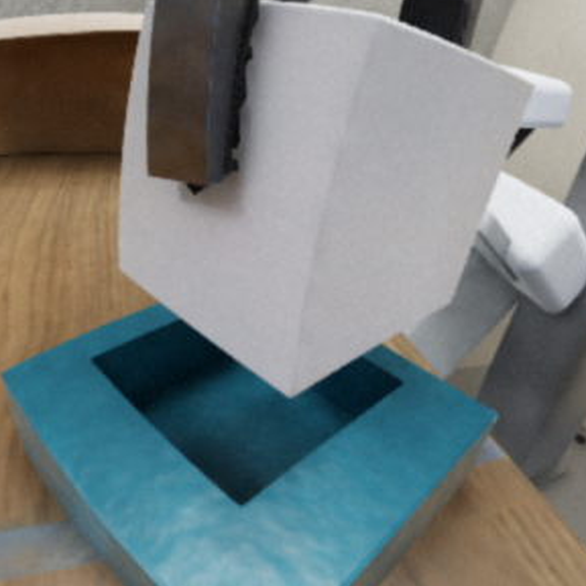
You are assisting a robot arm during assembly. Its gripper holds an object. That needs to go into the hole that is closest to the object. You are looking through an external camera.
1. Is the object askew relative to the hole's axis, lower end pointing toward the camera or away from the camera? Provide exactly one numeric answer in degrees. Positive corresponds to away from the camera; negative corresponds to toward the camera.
0
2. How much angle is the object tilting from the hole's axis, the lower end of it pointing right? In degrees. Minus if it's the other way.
0
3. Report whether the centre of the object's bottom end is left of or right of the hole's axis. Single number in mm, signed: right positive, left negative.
+8.5
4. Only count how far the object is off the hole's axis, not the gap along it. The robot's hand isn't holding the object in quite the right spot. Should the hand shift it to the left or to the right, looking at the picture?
It should shift it to the left.
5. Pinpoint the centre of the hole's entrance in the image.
[247, 370]
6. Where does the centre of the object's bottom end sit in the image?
[288, 283]
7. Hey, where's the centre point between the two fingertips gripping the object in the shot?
[322, 158]
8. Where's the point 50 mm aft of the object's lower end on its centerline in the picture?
[332, 89]
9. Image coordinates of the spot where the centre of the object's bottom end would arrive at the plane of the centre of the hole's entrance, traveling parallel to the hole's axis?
[274, 377]
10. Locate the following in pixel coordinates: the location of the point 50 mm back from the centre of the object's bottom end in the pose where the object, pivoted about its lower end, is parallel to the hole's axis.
[334, 89]
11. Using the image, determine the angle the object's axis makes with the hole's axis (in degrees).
1 degree
